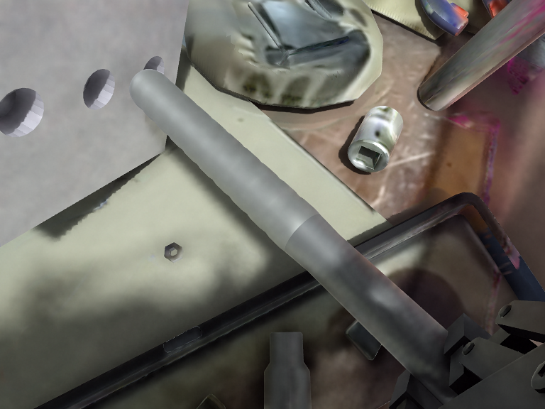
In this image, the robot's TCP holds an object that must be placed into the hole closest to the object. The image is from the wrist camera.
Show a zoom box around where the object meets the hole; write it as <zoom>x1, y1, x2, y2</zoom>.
<zoom>20, 0, 270, 250</zoom>
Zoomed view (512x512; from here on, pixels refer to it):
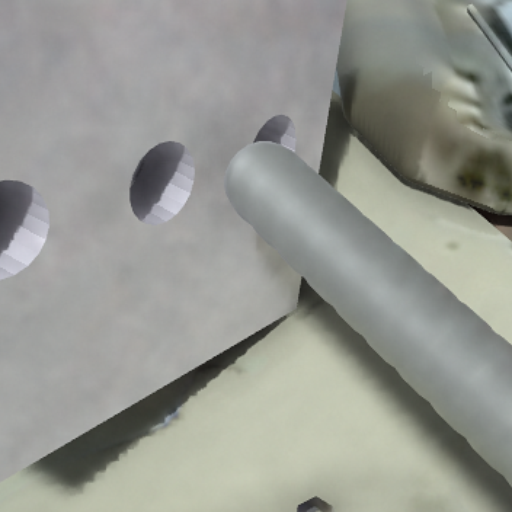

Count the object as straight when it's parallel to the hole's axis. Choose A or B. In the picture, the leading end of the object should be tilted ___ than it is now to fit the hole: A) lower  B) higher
A

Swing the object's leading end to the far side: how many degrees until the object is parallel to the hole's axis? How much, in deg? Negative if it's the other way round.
-17.8

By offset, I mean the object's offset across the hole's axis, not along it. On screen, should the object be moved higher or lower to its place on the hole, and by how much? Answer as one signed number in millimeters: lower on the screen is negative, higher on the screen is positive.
-11 mm

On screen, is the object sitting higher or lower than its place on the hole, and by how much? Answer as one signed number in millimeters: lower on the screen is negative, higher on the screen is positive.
+11 mm

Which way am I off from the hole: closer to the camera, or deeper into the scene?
Deeper into the scene.

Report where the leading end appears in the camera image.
(256, 173)

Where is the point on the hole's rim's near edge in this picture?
(134, 170)

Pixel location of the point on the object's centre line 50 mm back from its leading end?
(401, 309)

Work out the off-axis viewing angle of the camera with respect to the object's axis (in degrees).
41.3°

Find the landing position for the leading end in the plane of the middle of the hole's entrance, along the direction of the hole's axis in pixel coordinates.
(194, 142)
